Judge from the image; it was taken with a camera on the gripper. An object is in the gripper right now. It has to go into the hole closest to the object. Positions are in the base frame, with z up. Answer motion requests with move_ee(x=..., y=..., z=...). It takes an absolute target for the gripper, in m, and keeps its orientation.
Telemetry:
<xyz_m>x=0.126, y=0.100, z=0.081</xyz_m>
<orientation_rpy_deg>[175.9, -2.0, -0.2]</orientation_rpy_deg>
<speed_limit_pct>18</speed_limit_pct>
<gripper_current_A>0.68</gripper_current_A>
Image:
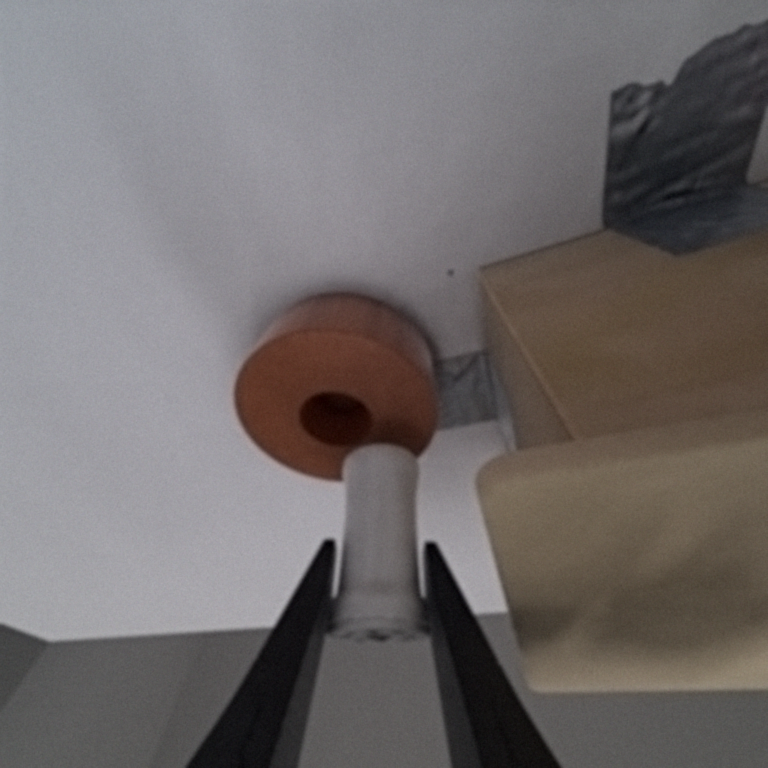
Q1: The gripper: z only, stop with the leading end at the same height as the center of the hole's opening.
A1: move_ee(x=0.126, y=0.100, z=0.066)
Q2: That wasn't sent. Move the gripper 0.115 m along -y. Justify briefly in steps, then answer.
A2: Now at x=0.126, y=0.100, z=0.081
Move by x=0.000, y=-0.115, z=0.000
x: 0.126 + 0.000 = 0.126
y: 0.100 - 0.115 = -0.015
z: 0.081 + 0.000 = 0.081
Answer: move_ee(x=0.126, y=-0.015, z=0.081)
